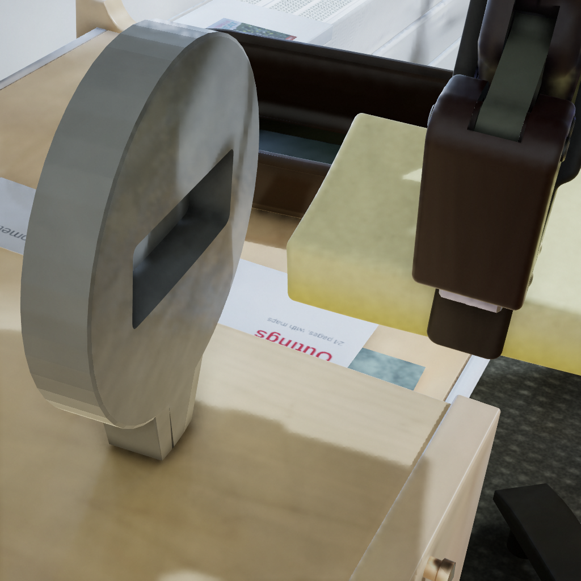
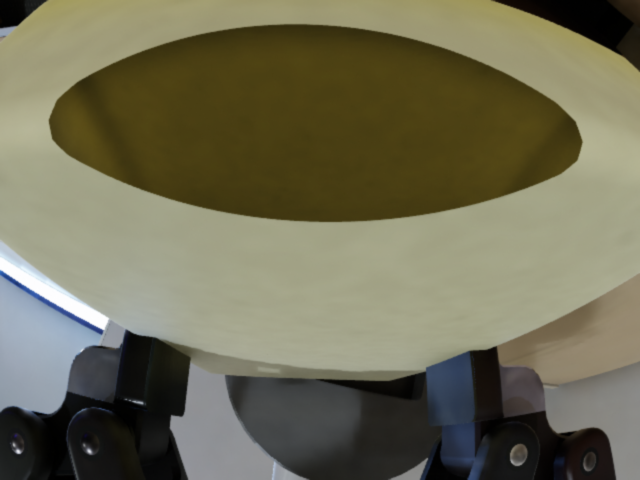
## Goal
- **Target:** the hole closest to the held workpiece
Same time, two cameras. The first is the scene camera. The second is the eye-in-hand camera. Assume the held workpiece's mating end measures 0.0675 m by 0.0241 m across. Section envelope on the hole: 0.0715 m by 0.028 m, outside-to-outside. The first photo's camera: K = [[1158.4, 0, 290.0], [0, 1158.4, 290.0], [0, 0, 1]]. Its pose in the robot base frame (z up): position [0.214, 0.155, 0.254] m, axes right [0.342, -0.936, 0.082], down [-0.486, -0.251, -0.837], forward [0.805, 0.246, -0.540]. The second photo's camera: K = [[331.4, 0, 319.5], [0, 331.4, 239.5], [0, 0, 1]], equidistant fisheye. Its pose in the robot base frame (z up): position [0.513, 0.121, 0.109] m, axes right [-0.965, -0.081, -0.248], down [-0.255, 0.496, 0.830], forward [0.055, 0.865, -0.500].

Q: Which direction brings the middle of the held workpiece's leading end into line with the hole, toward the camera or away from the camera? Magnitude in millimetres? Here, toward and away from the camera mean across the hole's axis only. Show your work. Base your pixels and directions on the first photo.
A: The first photo: leading end at (321, 201), hole at (186, 234)
The second photo: leading end at (301, 348), hole at (355, 358)
Let g be the gap along the axis, d the offset away from the first photo's camera, and s the offset downward in the first photo
s ≈ -19.8 mm
In the first photo it looks 37.4 mm out along the axis: 0.94 g + 0.34 d + 0.01 s = 37.4
In the second photo it looks -15.6 mm across the axis (down is positive): -1.0 d - 0.06 s = -15.6
Solving: g = 33.9 mm, d = 16.8 mm
=> 16.8 mm toward
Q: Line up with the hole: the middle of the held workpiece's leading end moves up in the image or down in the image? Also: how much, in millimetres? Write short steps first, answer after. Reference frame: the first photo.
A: Leading end at (321, 201), hole at (186, 234)
Gap along the axis ≈ 33.8 mm
Pushed straight in, it lands at (219, 176)
Its miss has a component of 64.5 px up in the image
Scale that way ≈ 3.26 px/mm
Offset = 64.5 / 3.26 = 19.8 mm
=> 19.8 mm down
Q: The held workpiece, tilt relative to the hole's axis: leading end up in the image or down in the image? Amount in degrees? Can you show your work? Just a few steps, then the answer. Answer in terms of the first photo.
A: Leading end at (321, 201)
50 mm back along its center line: (481, 238)
If it were straight, that would be at (480, 240)
The difference has a component of 2.4 px up in the image
At about 3.39 px/mm, that's 2.4 / 3.39 = 0.7 mm
Its tail end leans asin(0.7 / 50) = 1° that way, so its leading end points down in the image
=> 1° down
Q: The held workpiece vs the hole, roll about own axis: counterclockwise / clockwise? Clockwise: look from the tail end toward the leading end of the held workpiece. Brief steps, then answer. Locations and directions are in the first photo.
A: Across its leading end, its midline runs from (321, 229) to (321, 172)
Matched to the hole, that would run from (318, 233) to (324, 168)
So it's rolled about 13° counterclockwise
=> Counterclockwise
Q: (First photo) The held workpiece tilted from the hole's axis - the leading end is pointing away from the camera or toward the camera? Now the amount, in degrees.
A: 1° away
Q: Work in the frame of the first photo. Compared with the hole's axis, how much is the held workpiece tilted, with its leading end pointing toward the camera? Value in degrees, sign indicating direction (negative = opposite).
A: -1
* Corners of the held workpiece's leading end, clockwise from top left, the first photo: (355, 109), (354, 166), (284, 299), (282, 242)
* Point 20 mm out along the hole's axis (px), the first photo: (247, 250)
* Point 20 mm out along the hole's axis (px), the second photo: (363, 350)
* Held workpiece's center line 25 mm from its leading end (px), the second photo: (303, 333)
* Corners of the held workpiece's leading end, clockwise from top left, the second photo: (214, 312), (389, 321), (391, 380), (207, 372)
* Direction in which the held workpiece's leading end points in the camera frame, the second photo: [-0.08, 0.48, 0.87]
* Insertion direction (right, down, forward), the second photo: [-0.08, 0.50, 0.86]
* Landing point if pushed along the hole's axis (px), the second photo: (299, 362)
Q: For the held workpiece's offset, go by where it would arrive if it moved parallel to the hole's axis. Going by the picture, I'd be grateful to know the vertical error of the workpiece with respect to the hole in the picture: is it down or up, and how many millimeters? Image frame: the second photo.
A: Down, 2.0 mm
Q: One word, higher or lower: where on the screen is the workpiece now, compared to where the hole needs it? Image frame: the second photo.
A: lower
